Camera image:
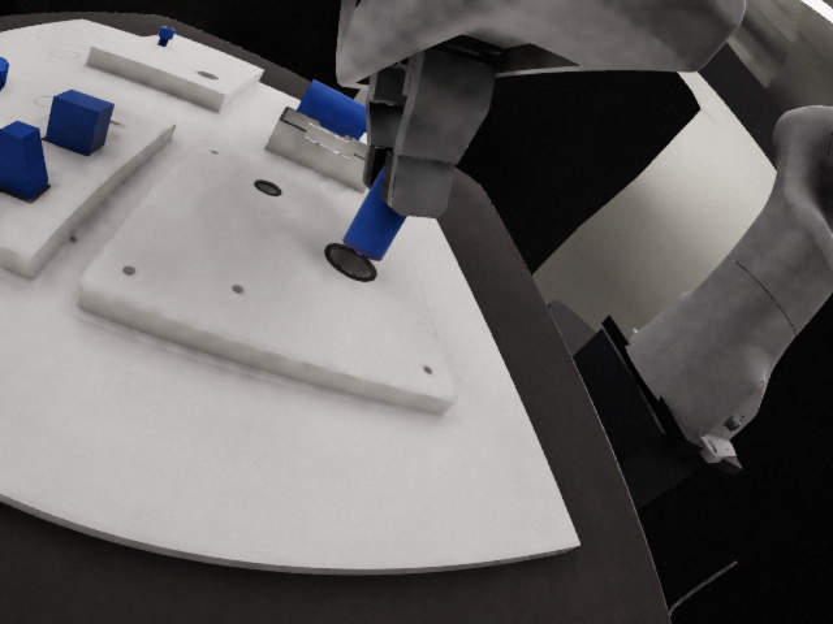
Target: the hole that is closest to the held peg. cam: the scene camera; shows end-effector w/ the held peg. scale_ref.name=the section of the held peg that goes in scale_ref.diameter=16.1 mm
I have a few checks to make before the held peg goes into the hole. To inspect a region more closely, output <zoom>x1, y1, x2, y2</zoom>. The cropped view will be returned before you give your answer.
<zoom>280, 170, 420, 310</zoom>
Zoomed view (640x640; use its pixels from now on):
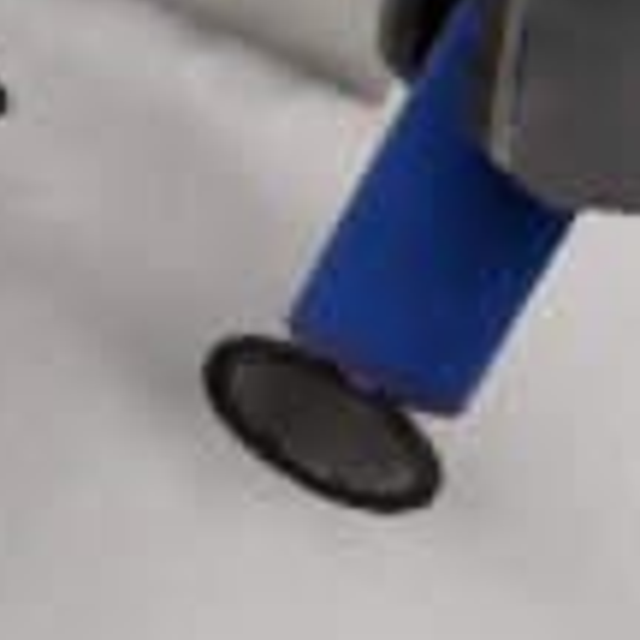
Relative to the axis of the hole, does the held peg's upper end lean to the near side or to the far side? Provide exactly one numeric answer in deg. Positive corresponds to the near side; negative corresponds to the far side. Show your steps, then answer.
If it were straight, the held peg would be seen about 65° from end-on
It's seen about 78° from end-on
Its upper end leans 78 - 65 = 13° to the far side, so its leading end points to the near side
So: -13
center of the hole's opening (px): [325, 421]
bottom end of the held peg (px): [372, 369]
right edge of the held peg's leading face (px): [461, 418]
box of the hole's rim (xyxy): [231, 353, 416, 492]
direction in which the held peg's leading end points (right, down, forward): [-0.50, 0.83, 0.27]
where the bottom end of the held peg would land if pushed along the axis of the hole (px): [330, 436]
